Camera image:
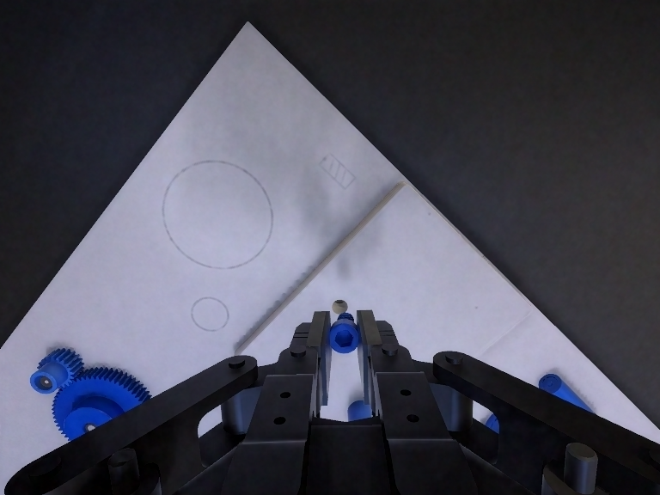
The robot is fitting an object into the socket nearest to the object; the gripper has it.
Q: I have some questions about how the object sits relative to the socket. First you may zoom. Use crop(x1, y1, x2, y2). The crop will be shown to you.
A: crop(270, 270, 380, 380)
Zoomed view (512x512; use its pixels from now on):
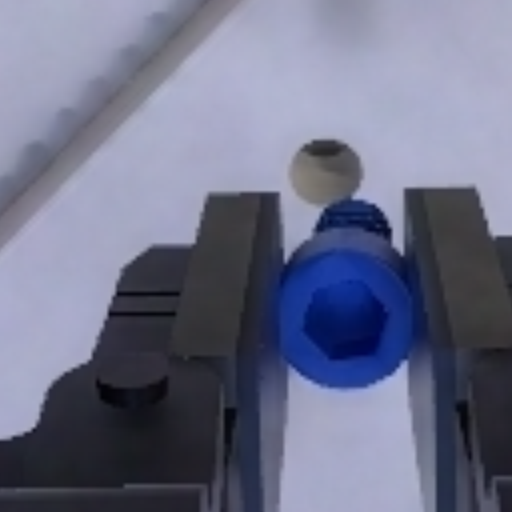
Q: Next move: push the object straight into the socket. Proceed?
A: Not yet. Tilt the object's back end 3 deg right and 13 deg away from the camera, pivoting on its leading end. Move the object 2.6 mm left and 5.9 mm away from the camera. Then push it straight in.
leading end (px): (352, 235)
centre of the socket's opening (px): (325, 173)
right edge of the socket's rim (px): (362, 171)
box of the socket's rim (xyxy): [289, 139, 362, 206]
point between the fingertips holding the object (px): (344, 319)
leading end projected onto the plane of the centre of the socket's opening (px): (343, 127)
